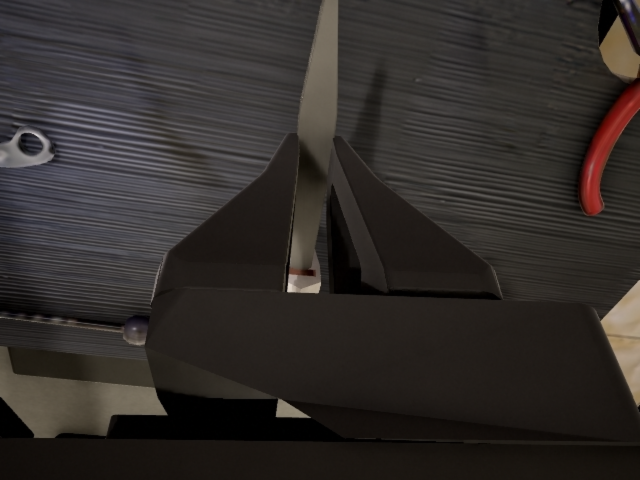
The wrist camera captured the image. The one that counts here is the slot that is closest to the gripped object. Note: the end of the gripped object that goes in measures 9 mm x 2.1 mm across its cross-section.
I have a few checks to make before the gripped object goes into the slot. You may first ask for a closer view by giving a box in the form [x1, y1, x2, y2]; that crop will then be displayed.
[260, 200, 360, 300]
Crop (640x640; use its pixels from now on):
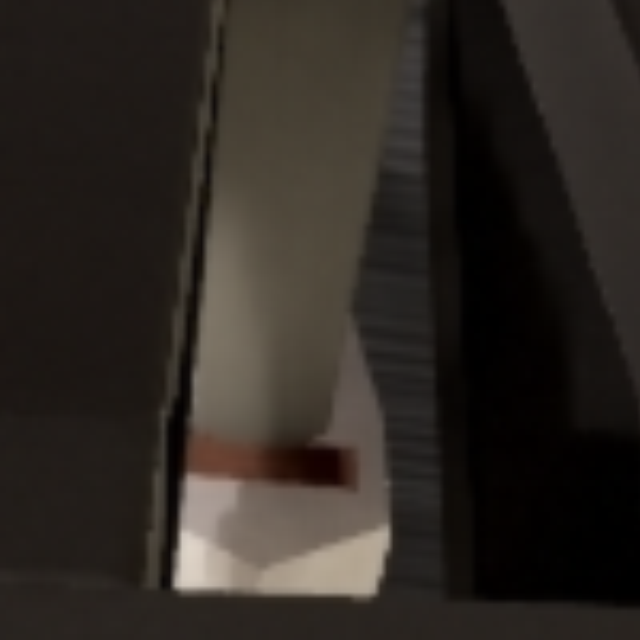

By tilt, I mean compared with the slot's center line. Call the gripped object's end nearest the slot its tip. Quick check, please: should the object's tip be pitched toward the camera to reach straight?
Yes

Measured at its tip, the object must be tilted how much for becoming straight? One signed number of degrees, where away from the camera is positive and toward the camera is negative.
-10.0°

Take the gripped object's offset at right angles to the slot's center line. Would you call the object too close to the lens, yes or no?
No

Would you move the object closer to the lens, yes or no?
Yes

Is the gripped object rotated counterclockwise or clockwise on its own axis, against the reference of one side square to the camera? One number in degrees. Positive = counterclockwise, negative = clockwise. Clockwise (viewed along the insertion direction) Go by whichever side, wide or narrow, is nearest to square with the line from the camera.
4.3

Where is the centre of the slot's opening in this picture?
(258, 459)

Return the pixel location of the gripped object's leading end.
(260, 431)

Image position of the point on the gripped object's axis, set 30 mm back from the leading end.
(297, 89)

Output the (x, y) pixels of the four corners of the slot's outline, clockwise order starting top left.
(172, 433), (341, 448), (343, 486), (172, 471)

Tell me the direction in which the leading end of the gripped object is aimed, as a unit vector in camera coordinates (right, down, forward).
[-0.09, 0.63, 0.77]

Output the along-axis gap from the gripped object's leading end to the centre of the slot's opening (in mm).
0.6 mm

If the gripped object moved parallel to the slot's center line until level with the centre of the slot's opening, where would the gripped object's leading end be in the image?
(258, 439)
